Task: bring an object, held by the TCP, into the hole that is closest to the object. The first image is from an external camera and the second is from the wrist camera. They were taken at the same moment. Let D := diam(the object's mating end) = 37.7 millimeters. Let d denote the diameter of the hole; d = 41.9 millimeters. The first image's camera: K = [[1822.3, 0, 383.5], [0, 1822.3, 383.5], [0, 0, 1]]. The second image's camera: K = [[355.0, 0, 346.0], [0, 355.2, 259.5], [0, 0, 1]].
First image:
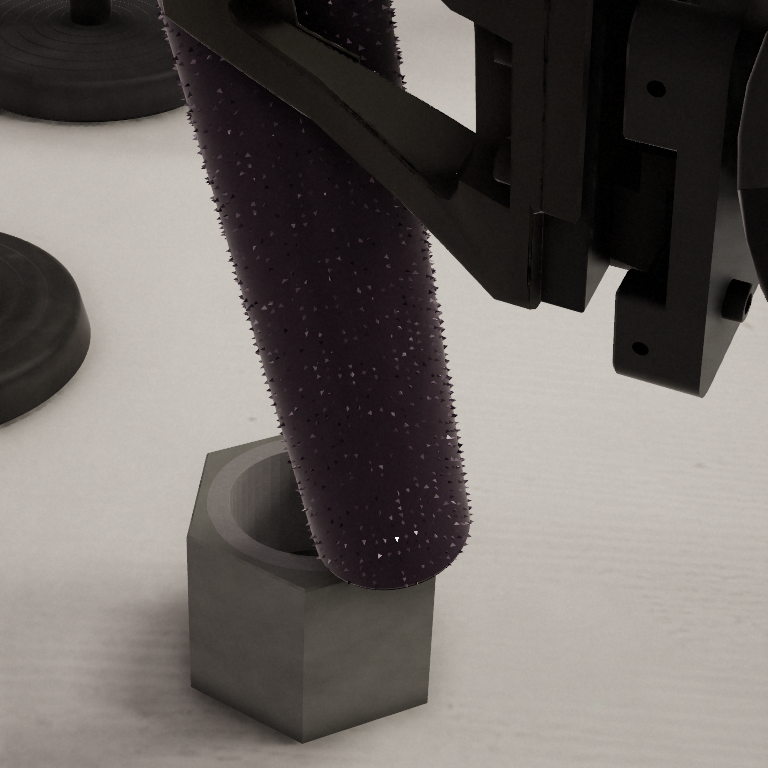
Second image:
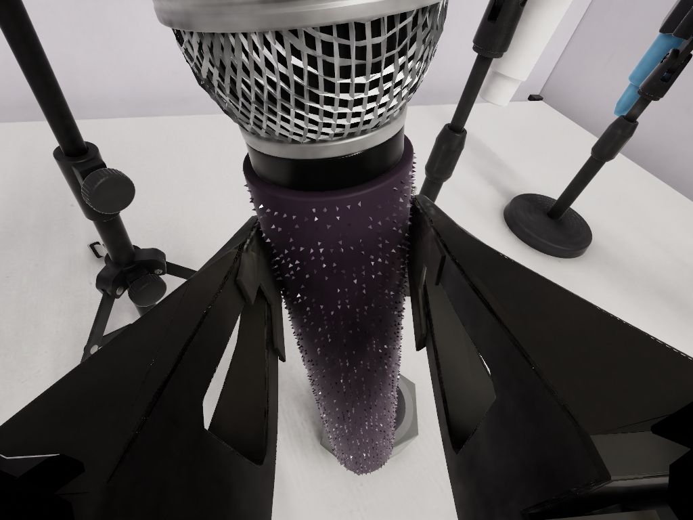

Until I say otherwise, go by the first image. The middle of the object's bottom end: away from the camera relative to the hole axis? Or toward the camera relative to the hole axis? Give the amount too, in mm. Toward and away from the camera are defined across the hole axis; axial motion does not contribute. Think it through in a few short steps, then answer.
The first image: leading end at (393, 532), hole at (318, 500)
The second image: leading end at (362, 440), hole at (374, 402)
Let g be the gap along the axis, d the offset away from the first image's camera, and s the offset to the right in the first image
s ≈ 17.4 mm
In the first image it looks -6.8 mm out along the axis: 0.8 g + 0.6 d - 0.02 s = -6.8
In the second image it looks -21.4 mm out along the axis: 0.41 g + 0.81 d - 0.42 s = -21.4
Solving: g = 8.0 mm, d = -21.5 mm
So: toward, 21.5 mm
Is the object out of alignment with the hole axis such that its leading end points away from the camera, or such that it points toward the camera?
away
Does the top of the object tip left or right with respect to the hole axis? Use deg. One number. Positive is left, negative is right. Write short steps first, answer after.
Leading end at (393, 532)
50 mm back along its center line: (356, 369)
If it were straight, that would be at (402, 342)
The difference has a component of 44.9 px left
At about 4.84 px/mm, that's 44.9 / 4.84 = 9.3 mm
Its top leans asin(9.3 / 50) = 11° that way, so its leading end points right
So: +11
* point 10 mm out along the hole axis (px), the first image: (318, 466)
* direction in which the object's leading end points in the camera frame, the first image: [0.15, 0.72, 0.68]
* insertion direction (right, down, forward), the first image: [-0.04, 0.83, 0.55]
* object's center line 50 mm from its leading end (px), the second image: (357, 402)
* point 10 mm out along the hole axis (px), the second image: (377, 396)
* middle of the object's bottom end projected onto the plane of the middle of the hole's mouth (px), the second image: (359, 444)
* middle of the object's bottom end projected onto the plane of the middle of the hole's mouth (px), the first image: (391, 560)
